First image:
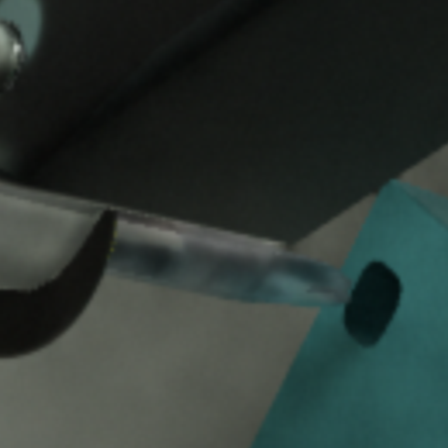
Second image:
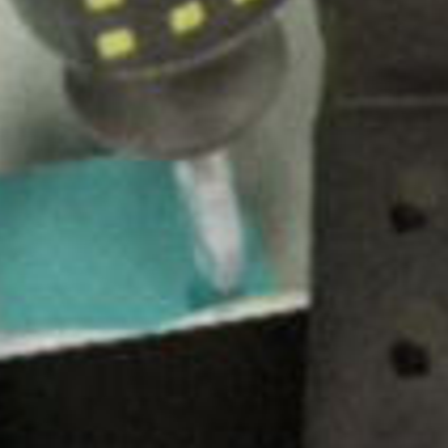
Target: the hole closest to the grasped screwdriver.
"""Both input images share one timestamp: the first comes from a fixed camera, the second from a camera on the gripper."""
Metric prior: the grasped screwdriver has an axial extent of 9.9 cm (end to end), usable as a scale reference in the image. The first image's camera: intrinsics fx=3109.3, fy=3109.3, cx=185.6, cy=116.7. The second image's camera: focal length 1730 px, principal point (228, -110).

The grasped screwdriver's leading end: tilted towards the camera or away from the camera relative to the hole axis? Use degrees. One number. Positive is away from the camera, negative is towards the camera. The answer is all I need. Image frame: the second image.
3.5

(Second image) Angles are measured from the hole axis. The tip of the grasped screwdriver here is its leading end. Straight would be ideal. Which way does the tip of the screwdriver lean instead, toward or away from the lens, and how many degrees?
Away from the lens, 3.5°

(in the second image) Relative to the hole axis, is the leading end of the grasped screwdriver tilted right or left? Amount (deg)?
11.3 degrees right

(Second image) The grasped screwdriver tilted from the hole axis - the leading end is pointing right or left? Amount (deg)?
11.3 degrees right

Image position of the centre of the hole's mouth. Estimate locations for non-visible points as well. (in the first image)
(372, 303)

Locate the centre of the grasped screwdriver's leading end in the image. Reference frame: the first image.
(343, 291)

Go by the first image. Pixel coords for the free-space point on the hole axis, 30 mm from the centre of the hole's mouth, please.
(114, 218)

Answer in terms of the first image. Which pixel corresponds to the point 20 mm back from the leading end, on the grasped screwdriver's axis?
(193, 257)

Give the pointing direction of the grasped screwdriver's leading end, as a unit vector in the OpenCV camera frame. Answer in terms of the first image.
[0.72, 0.19, 0.67]

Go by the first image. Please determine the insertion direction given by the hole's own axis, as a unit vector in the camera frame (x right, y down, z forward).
[0.81, 0.29, 0.51]

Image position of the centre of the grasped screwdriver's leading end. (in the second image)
(227, 285)

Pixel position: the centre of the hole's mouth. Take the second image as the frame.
(219, 301)

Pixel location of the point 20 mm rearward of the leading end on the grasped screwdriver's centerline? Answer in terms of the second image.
(204, 188)

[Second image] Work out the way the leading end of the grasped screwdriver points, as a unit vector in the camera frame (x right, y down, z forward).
[0.13, 0.71, 0.69]

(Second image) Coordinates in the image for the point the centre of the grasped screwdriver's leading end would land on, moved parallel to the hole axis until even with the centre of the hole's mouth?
(225, 300)

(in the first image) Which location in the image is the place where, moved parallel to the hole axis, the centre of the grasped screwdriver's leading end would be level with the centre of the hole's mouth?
(368, 299)

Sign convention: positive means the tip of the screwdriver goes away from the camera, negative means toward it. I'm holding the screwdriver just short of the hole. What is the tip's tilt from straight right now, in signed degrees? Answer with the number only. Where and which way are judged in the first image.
11.1

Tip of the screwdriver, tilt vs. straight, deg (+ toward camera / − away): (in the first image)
-11.1°
